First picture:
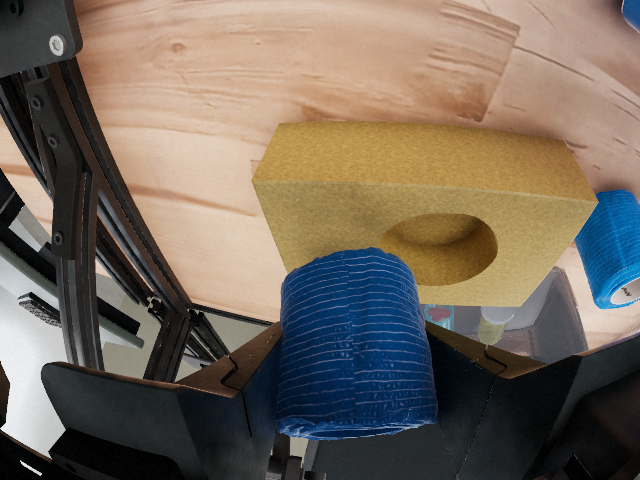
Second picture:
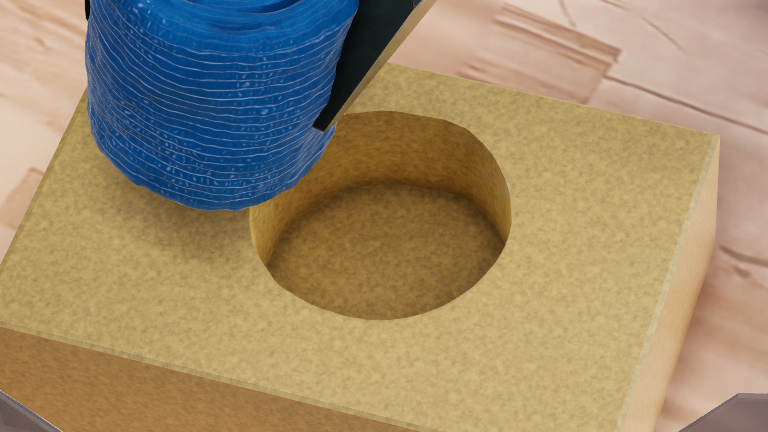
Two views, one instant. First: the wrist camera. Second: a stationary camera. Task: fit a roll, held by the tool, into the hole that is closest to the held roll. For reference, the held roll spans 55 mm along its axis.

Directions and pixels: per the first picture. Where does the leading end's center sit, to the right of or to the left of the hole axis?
left
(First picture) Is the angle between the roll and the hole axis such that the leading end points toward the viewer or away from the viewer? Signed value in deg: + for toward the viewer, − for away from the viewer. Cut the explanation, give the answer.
-2
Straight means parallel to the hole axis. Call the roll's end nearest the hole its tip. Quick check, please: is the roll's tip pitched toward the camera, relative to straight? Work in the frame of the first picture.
No
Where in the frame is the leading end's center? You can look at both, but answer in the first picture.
[347, 283]
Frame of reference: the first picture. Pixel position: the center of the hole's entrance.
[436, 254]
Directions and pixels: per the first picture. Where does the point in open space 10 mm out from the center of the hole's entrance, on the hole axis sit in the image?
[437, 275]
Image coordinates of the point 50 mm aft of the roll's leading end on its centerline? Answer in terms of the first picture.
[356, 420]
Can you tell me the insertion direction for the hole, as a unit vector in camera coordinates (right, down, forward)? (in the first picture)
[0.17, -0.79, 0.59]
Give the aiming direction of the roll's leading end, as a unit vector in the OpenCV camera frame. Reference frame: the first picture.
[-0.01, -0.76, 0.65]
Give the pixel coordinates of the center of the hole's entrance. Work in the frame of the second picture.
[380, 210]
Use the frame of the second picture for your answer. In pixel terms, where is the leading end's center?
[210, 113]
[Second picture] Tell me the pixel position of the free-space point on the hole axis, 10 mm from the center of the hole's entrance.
[377, 180]
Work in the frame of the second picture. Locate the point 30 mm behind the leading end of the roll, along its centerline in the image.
[223, 18]
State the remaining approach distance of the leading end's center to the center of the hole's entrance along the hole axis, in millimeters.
16.8 mm
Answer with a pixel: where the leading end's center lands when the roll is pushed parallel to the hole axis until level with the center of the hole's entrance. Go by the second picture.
[219, 165]
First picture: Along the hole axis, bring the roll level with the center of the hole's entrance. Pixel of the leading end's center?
[352, 247]
